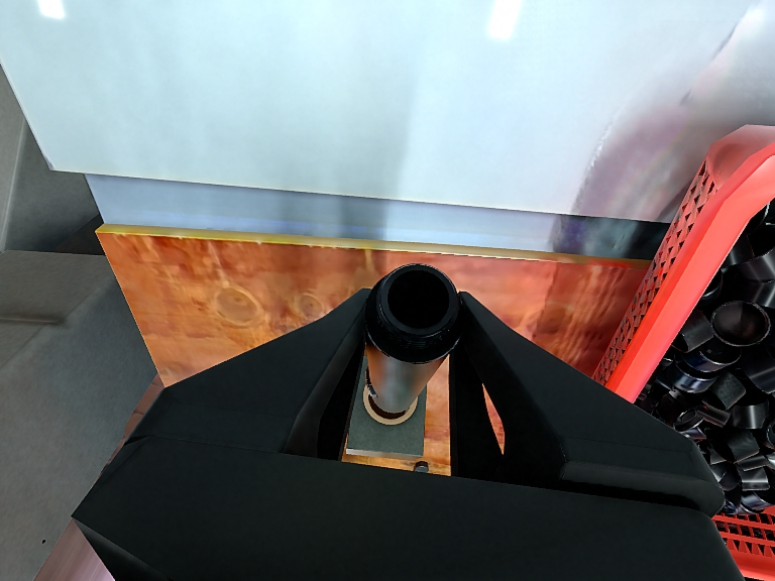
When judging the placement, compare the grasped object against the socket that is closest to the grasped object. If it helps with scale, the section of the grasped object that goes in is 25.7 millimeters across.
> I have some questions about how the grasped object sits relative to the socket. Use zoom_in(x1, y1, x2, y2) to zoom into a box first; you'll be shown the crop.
zoom_in(340, 320, 450, 430)
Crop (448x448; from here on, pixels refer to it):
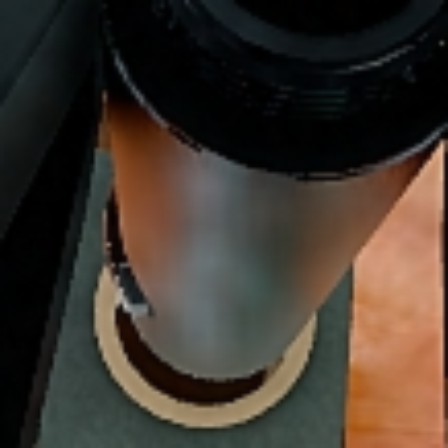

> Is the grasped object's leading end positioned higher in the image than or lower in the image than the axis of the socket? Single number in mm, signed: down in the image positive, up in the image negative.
0.0

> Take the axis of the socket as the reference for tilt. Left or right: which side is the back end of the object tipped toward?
Left

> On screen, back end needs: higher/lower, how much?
Higher, 4°

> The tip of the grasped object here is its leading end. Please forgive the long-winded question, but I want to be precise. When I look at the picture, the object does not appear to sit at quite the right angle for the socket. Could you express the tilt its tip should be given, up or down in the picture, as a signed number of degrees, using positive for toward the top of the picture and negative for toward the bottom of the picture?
-4°

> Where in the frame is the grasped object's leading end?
(218,284)

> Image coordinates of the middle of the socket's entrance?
(205,311)

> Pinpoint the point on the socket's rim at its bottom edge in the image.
(205,405)

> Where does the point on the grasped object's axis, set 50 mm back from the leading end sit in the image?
(235,222)

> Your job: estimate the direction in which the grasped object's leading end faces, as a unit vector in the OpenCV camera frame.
[-0.02, 0.36, 0.93]

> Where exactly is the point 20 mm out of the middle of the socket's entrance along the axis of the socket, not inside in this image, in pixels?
(218,285)

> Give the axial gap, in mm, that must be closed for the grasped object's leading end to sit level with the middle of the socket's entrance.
Hard to tell from nearly end-on: roughly 0 to 26 mm. A side view would help.

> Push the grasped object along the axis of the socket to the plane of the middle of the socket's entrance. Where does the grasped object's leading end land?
(204,312)

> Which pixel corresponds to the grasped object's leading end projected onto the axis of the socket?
(219,283)

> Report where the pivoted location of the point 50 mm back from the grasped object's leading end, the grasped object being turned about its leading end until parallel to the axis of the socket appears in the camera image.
(263,195)
